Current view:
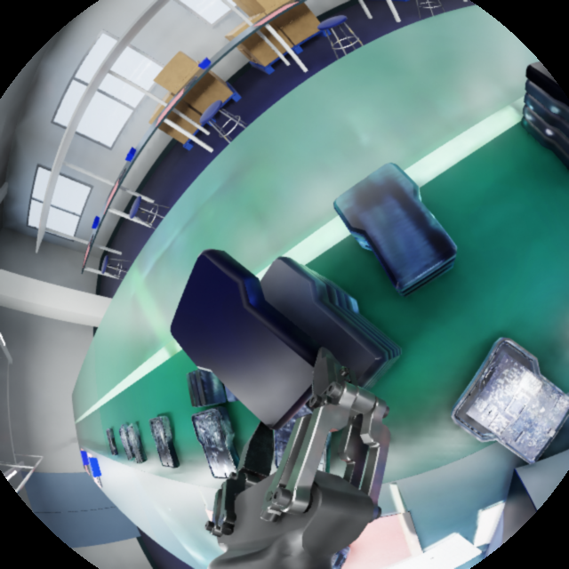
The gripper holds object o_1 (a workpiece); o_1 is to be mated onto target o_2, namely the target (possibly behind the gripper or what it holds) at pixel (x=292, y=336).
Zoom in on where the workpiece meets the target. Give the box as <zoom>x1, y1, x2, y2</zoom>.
<zoom>140, 120, 490, 470</zoom>
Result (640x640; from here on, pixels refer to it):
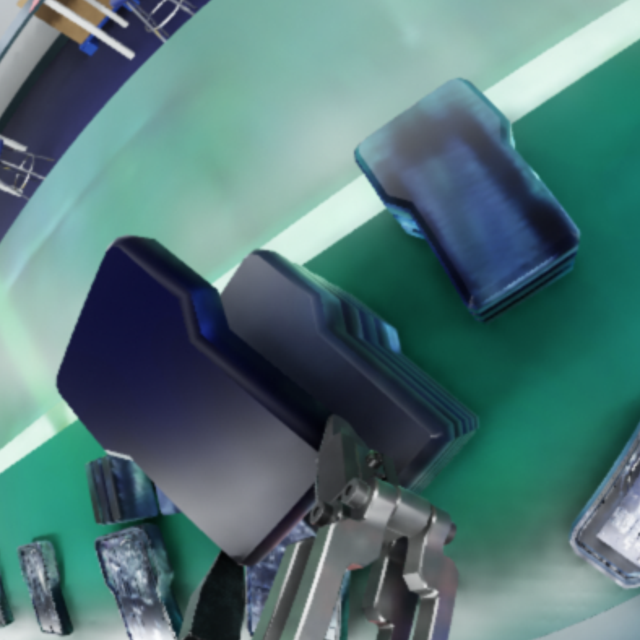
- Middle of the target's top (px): (280, 395)
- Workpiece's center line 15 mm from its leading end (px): (175, 407)
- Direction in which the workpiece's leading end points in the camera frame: [0.45, -0.02, 0.89]
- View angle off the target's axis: 33°
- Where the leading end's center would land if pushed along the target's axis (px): (230, 402)
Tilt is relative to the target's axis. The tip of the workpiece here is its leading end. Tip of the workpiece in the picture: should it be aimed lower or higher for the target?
lower
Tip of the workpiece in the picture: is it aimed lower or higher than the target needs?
higher
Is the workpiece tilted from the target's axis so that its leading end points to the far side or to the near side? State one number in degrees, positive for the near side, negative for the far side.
-8
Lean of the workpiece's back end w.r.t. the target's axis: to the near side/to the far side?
Near side
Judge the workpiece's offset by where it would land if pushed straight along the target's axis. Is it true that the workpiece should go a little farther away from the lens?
No
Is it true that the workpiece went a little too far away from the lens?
Yes
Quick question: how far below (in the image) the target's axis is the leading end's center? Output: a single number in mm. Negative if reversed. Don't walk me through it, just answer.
+4.8
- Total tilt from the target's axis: 16°
